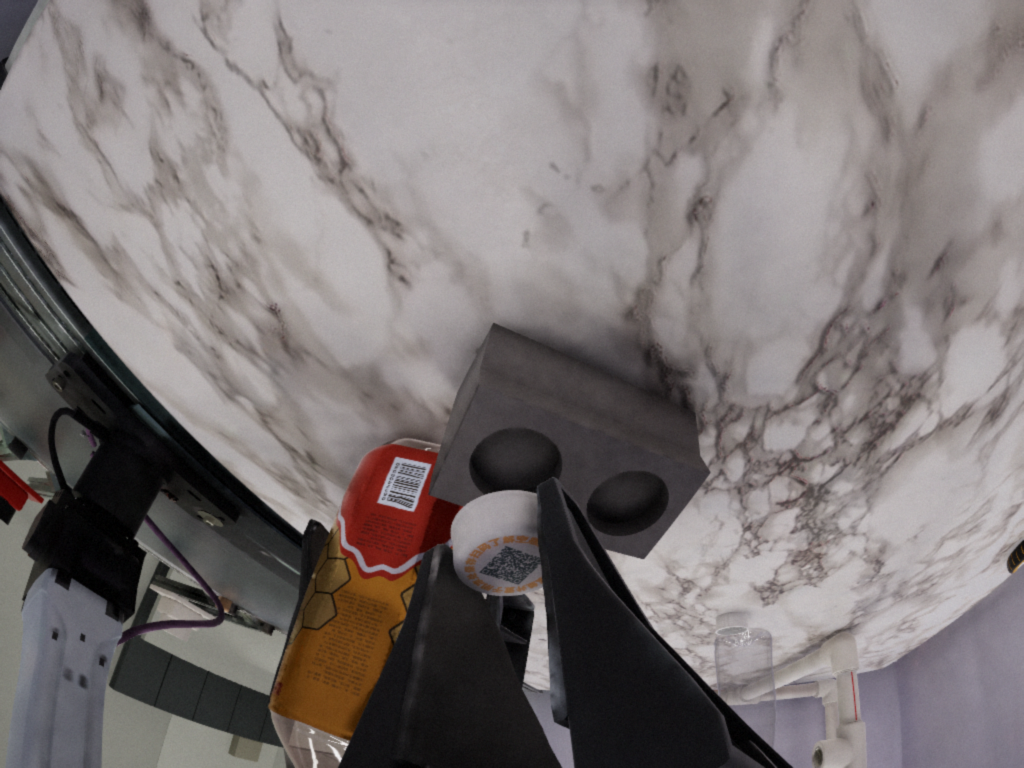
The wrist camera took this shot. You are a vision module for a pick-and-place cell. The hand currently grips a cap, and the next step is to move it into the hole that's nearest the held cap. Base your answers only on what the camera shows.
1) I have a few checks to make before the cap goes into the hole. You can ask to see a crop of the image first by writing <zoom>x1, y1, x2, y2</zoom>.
<zoom>350, 360, 590, 600</zoom>
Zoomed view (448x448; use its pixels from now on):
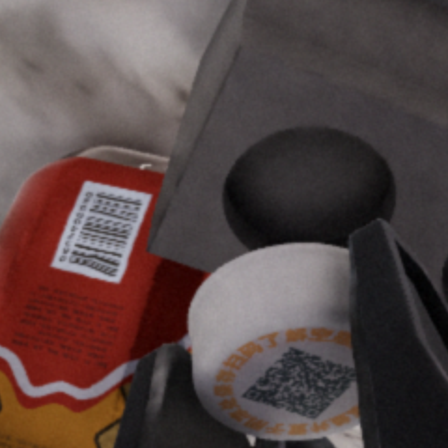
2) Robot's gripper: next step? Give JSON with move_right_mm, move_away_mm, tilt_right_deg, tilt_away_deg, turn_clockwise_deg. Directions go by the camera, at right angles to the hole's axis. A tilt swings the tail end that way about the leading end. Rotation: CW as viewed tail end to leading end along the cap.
{"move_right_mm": 3.5, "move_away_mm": 4.6, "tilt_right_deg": -4, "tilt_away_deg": -6, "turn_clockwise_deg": 0}
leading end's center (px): (294, 317)
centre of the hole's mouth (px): (309, 201)
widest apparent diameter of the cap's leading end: 212 px
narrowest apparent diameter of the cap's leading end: 139 px
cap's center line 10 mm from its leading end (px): (300, 370)
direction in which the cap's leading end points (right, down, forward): [-0.10, -0.51, 0.85]
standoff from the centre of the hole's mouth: 35.7 mm
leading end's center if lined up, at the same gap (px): (318, 338)
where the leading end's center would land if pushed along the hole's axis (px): (289, 181)
